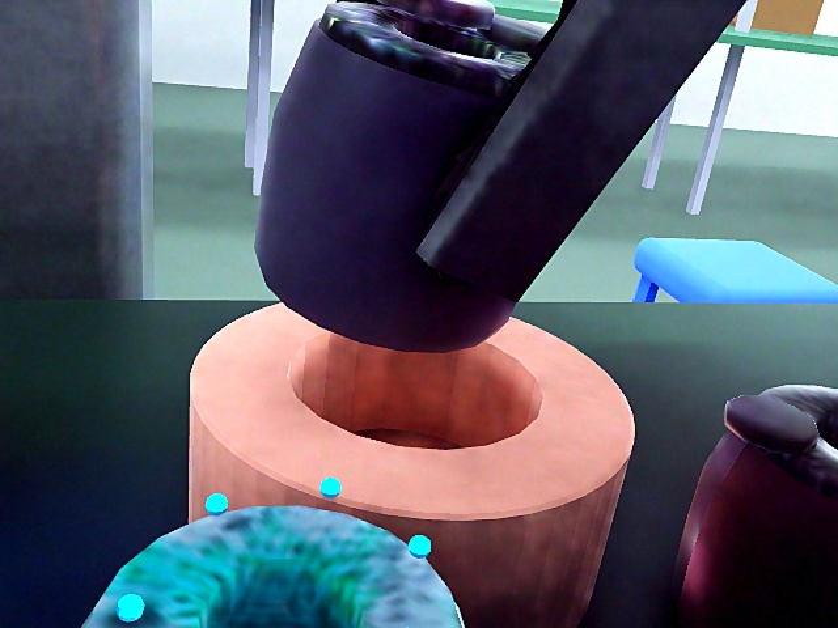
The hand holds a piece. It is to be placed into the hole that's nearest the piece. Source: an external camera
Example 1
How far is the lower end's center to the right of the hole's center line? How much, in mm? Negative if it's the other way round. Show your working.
Lower end at (383, 283), hole at (416, 377)
Gap along the axis ≈ 21.4 mm
Pushed straight in, it lands at (372, 380)
Its miss has a component of 43.1 px to the left
Scale that way ≈ 4.87 px/mm
Offset = 43.1 / 4.87 = 8.9 mm
Answer: -8.9

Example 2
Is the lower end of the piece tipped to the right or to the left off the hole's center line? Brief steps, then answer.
Lower end at (383, 283)
50 mm back along its center line: (454, 19)
If it were straight, that would be at (415, 8)
The difference has a component of 40.8 px to the right
At about 6.04 px/mm, that's 40.8 / 6.04 = 6.8 mm
Its tail end leans asin(6.8 / 50) = 8° that way, so its lower end points to the left
Answer: Left

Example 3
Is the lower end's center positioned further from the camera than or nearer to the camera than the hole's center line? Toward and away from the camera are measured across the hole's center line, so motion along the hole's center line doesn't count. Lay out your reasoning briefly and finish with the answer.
Lower end at (383, 283), hole at (416, 377)
Gap along the axis ≈ 21.4 mm
Pushed straight in, it lands at (372, 380)
Its miss has a component of 8.4 px nearer to the camera
Scale that way ≈ 2.33 px/mm
Offset = 8.4 / 2.33 = 3.6 mm
Answer: Nearer

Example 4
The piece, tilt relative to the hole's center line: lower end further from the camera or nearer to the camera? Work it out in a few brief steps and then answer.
If it were straight, the piece would be seen about 68° from end-on
It's seen about 64° from end-on
Its tail end leans 68 - 64 = 4° nearer to the camera, so its lower end points further from the camera
Answer: Further

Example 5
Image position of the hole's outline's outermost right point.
(542, 393)

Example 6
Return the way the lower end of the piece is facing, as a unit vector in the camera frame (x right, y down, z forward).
[-0.25, 0.85, 0.47]
